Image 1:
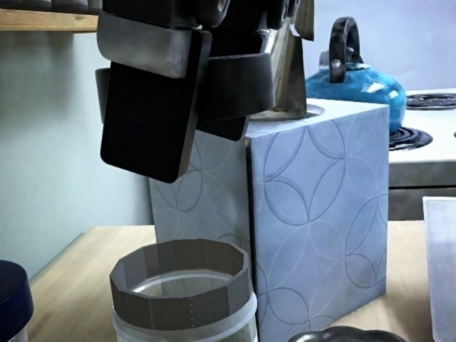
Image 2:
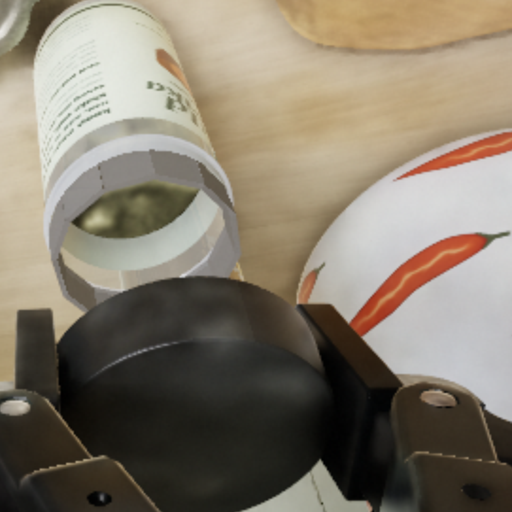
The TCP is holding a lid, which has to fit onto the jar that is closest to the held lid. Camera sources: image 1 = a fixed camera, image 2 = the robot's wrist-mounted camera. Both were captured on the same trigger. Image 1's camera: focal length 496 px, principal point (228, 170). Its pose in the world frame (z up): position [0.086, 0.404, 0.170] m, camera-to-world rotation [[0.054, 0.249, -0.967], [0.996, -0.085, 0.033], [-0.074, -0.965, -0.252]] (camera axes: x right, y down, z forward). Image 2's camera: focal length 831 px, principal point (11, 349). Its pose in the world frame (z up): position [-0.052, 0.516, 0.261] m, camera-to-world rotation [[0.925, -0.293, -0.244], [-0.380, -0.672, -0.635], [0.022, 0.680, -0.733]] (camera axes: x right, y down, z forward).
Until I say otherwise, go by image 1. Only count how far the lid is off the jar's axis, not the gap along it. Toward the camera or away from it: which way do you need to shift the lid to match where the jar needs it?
Away
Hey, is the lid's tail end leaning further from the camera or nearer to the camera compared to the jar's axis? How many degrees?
1 degree further
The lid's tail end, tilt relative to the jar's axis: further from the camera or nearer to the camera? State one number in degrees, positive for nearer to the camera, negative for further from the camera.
-1
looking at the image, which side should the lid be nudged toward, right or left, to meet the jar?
left
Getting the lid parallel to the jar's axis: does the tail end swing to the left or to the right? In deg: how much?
1 degree right
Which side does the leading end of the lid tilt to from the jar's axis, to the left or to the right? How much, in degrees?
1 degree right
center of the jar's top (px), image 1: (180, 264)
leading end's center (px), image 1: (189, 113)
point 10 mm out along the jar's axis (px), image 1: (177, 235)
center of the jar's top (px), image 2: (146, 257)
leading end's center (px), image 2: (177, 379)
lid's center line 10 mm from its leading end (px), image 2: (186, 419)
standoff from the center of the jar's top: 49.0 mm
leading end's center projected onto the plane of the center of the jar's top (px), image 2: (142, 231)
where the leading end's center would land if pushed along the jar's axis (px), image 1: (203, 263)
